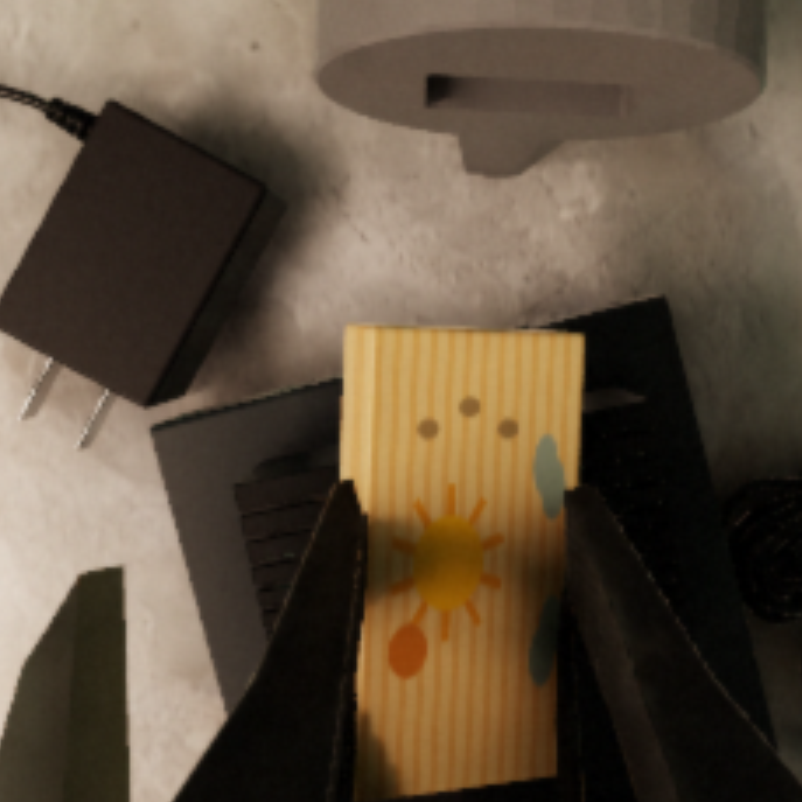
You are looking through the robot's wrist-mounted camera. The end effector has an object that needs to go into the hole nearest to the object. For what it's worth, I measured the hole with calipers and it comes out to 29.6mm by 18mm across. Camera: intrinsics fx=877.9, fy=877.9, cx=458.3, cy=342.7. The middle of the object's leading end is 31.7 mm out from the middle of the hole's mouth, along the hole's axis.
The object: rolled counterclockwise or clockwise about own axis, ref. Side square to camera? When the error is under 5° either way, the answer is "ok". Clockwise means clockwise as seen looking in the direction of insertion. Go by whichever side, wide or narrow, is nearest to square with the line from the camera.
Clockwise
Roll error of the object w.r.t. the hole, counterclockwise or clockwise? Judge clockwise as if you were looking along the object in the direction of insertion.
Clockwise
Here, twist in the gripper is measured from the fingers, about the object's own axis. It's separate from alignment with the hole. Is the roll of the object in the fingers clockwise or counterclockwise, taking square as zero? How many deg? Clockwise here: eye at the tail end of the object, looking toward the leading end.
Clockwise, 14.3°
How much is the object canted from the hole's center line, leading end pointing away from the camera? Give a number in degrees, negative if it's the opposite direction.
-0.1
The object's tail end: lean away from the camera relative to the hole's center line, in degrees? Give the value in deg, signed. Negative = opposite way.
+0.1
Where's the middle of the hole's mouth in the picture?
(534, 97)
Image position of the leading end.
(462, 327)
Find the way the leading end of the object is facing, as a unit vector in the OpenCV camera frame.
[0.04, -1.00, -0.03]
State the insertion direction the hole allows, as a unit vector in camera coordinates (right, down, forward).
[0.04, -1.00, -0.03]
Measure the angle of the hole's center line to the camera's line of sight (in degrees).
76.1°
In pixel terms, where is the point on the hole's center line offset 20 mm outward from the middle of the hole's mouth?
(527, 244)
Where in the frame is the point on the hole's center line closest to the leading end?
(524, 329)
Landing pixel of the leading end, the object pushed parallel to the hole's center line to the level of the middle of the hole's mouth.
(472, 87)
